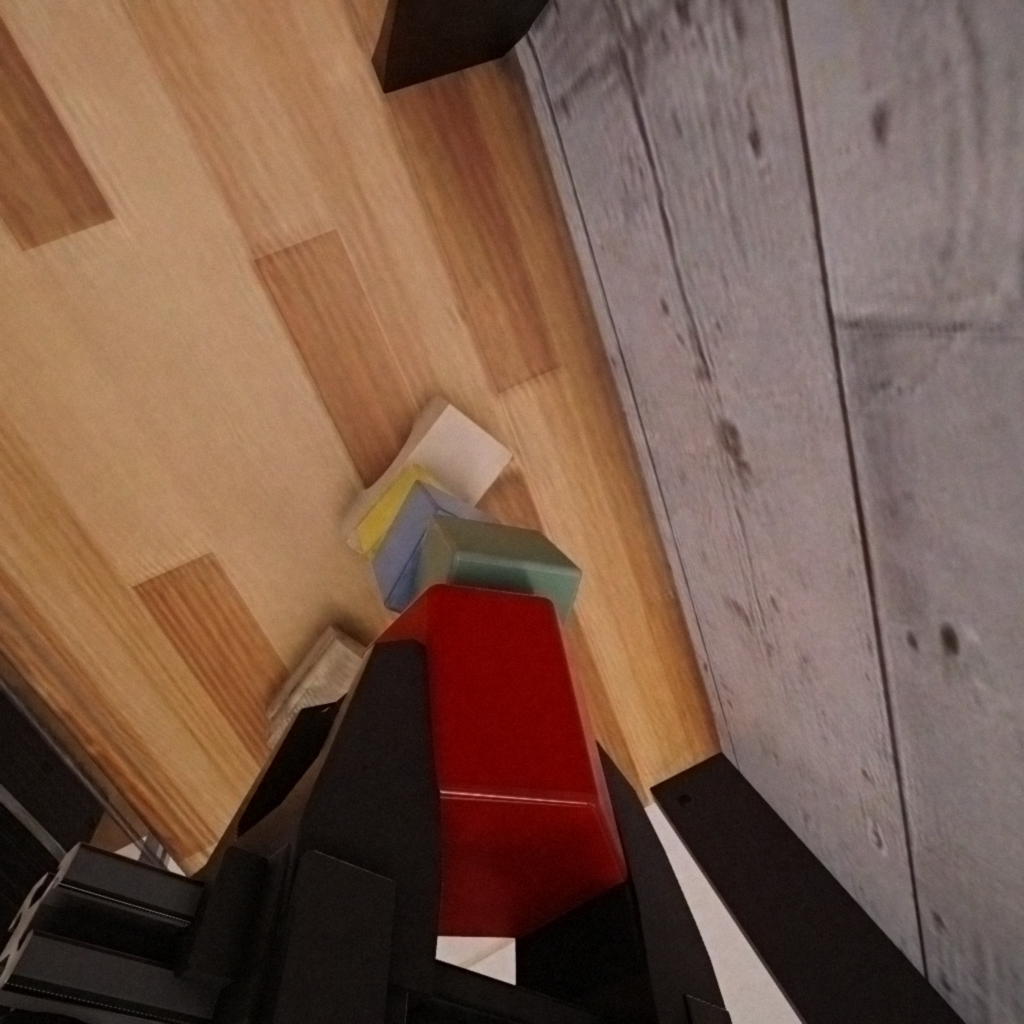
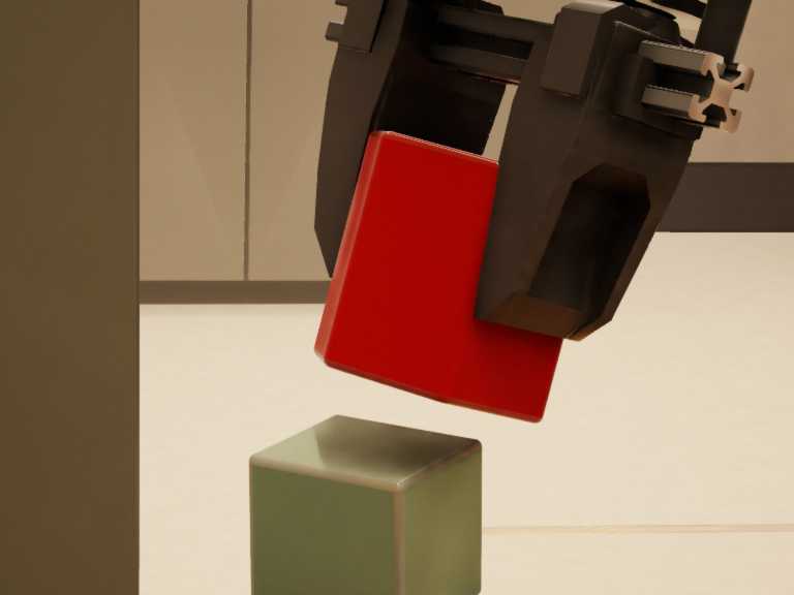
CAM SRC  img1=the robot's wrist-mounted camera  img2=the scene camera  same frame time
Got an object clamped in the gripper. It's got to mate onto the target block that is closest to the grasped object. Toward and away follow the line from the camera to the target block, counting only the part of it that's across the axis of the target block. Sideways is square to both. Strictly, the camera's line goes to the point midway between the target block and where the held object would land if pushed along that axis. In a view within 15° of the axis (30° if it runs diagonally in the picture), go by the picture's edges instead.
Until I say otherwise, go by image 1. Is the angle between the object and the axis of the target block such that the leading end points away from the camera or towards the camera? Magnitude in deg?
Towards, 10.2°

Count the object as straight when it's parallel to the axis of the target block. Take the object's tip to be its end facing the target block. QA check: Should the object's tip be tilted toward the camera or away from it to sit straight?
The tip should be tilted 10.2° away from the camera.

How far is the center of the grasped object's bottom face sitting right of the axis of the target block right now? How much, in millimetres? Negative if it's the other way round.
-8.9

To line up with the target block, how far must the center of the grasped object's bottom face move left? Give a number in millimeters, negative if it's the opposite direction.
-8.9
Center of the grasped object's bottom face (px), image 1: (474, 662)
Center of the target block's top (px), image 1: (505, 625)
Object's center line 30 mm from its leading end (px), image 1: (479, 809)
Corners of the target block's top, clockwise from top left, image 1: (453, 551), (586, 571), (551, 689), (422, 679)
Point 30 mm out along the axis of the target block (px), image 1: (552, 708)
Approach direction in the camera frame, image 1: [-0.27, -0.29, 0.92]
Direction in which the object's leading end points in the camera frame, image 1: [-0.07, -0.54, 0.84]
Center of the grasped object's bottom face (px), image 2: (423, 388)
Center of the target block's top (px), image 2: (367, 445)
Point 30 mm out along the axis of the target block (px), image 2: (371, 271)
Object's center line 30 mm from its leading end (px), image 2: (472, 215)
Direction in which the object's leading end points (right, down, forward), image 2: [-0.27, 0.96, 0.03]
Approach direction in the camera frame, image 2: [-0.03, 0.97, 0.25]
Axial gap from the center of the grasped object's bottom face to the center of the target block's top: 10.3 mm
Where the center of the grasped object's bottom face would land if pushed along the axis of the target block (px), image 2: (421, 448)
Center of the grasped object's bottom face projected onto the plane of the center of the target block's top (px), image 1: (464, 636)

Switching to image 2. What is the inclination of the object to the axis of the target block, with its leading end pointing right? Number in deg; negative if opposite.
-14.2

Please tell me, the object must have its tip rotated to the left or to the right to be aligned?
To the right.
